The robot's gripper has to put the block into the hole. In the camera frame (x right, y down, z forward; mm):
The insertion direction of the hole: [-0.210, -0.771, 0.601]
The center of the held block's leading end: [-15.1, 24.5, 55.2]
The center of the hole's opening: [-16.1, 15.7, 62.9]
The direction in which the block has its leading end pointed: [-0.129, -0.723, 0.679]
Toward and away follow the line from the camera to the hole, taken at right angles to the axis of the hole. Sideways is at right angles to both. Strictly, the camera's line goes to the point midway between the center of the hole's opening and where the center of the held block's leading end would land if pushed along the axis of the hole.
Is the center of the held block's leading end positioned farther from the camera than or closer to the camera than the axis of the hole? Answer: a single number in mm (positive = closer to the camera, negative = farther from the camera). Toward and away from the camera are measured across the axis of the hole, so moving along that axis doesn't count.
0.4

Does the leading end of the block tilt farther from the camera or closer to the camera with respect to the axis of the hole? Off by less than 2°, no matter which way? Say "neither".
Farther

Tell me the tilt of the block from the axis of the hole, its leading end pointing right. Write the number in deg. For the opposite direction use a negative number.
5.5

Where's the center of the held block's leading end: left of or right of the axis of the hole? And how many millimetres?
1.5 mm left
